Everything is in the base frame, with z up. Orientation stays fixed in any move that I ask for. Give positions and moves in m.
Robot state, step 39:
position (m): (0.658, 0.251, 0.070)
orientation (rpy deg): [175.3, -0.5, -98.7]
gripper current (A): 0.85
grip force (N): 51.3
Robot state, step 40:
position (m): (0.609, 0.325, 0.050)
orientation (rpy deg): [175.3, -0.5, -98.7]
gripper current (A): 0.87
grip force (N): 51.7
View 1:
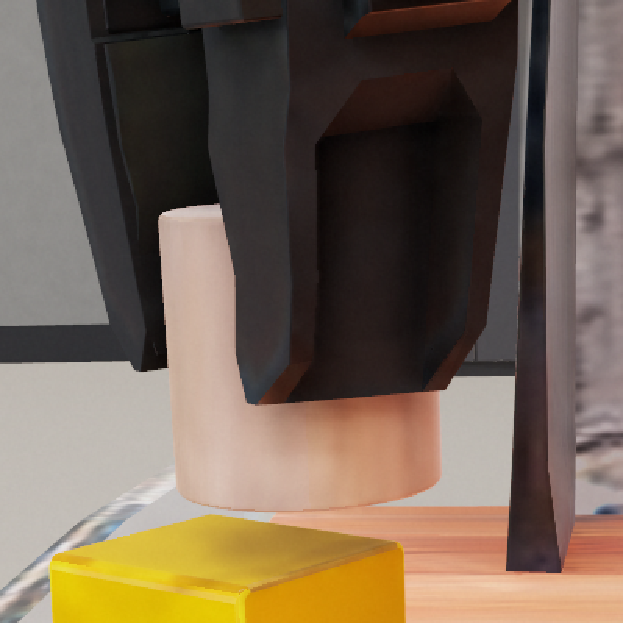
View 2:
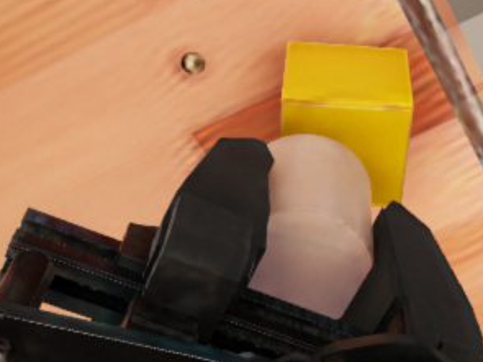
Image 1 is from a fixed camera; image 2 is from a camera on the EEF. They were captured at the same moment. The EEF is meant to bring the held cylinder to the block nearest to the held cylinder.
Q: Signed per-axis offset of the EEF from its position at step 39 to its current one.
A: (-0.049, 0.074, -0.020)

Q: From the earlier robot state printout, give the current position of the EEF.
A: (0.609, 0.325, 0.050)

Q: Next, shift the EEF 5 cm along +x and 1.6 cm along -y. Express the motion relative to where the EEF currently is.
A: (0.050, -0.016, 0.000)

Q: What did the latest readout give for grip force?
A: 51.7 N
